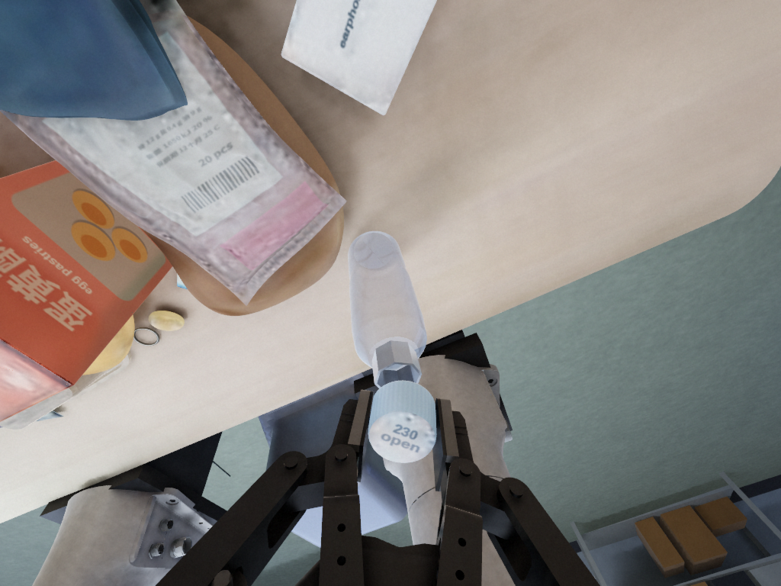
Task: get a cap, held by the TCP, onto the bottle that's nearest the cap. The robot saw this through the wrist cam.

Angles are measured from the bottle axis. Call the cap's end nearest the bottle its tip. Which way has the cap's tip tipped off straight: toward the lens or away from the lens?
Away from the lens, by 14°.
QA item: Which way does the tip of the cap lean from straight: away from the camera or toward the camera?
The tip leans 14° away from the camera.
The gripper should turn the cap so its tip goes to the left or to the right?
So the tip goes to the left.
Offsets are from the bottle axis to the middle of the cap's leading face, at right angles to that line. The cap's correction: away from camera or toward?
Away from the camera.
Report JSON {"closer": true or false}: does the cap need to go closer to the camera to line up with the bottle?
{"closer": false}
